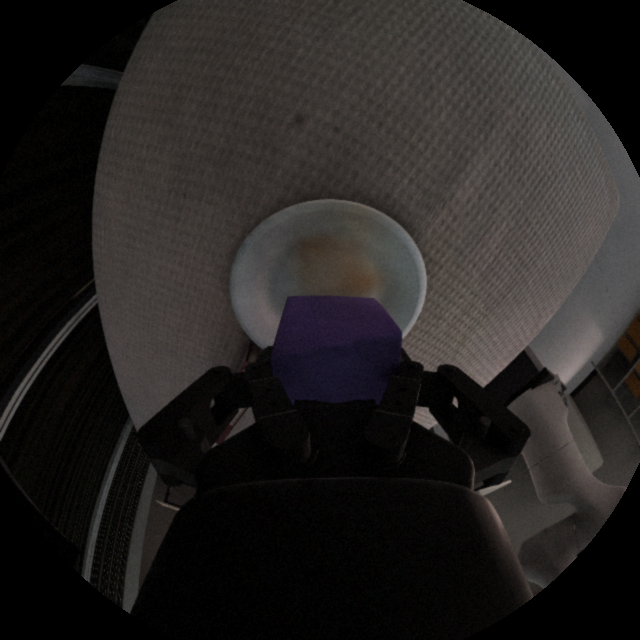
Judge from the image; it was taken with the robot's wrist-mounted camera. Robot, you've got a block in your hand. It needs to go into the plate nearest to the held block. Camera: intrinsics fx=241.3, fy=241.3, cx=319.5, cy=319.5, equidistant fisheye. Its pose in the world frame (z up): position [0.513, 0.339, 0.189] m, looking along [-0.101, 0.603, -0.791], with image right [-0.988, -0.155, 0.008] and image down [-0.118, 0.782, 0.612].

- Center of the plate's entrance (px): (326, 303)
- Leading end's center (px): (329, 335)
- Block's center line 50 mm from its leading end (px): (331, 381)
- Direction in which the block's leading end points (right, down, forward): [0.01, -0.52, 0.85]
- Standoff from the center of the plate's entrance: 2.87 cm
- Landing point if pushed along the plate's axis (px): (328, 313)
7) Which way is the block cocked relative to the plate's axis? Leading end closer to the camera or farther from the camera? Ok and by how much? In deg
Farther, 6.4°
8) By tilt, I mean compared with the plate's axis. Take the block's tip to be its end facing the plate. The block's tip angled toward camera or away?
away
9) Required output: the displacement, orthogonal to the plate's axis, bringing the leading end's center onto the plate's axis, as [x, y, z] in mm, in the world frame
[3.5, -9.6, 0.0]
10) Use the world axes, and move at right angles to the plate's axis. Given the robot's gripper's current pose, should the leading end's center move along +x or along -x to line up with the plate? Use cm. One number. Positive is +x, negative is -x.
0.35
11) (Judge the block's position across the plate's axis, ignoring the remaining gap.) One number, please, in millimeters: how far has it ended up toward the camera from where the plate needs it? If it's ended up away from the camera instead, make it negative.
-10.1 mm
